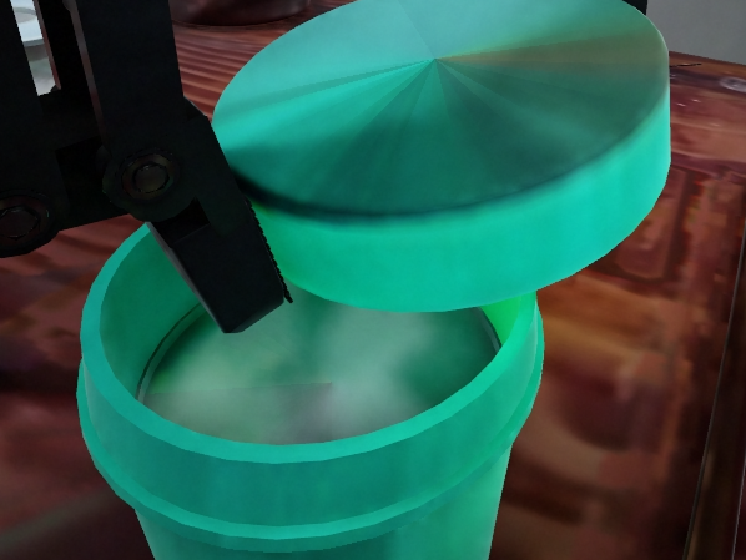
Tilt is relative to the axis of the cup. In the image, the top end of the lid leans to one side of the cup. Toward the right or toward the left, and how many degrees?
Toward the left, 13°

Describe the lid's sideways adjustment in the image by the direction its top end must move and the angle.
Right, 13°

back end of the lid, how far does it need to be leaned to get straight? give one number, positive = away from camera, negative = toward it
+6°

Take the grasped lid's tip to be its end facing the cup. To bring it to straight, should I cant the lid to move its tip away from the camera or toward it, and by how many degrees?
Tip toward the camera, 6°

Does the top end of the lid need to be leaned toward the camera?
No

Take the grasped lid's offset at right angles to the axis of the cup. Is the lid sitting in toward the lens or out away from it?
out

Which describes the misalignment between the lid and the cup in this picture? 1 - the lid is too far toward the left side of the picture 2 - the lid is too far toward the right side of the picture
2

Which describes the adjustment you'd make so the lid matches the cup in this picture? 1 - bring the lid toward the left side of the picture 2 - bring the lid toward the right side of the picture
1

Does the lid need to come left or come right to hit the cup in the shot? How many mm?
Left, 19 mm
